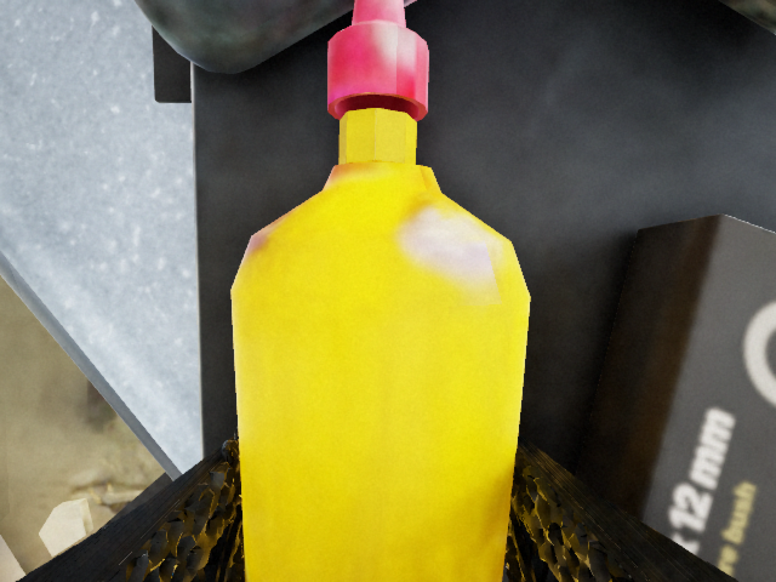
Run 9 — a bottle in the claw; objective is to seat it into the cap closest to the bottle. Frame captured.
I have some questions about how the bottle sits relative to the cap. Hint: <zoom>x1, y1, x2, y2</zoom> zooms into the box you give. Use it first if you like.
<zoom>140, 40, 520, 420</zoom>
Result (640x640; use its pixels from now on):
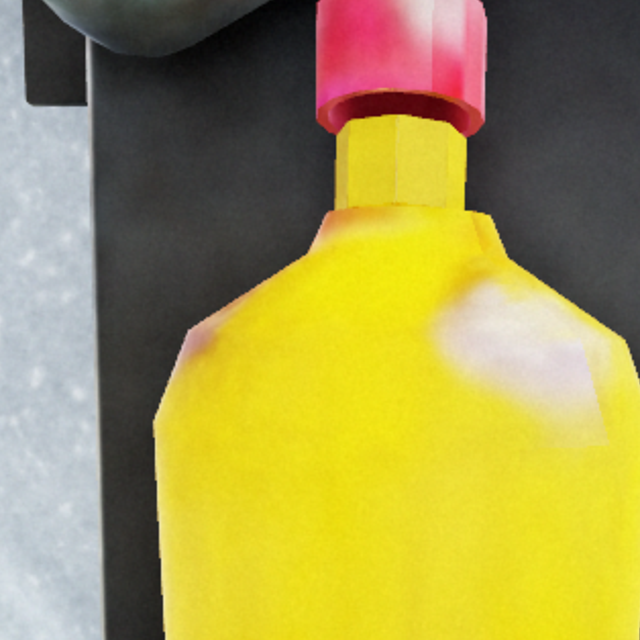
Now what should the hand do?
It's lined up and straight, so push it straight in.
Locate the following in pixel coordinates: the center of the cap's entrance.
(399, 120)
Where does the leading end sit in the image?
(401, 137)
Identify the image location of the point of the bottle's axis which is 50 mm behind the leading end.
(391, 547)
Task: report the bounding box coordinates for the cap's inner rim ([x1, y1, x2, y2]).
[328, 90, 471, 143]
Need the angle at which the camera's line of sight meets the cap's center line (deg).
71 deg
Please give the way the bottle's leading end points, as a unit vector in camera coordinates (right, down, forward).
[0.03, -0.99, -0.13]
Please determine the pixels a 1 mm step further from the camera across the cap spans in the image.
3.1
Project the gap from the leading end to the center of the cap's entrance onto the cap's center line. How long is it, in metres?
0.0022 m
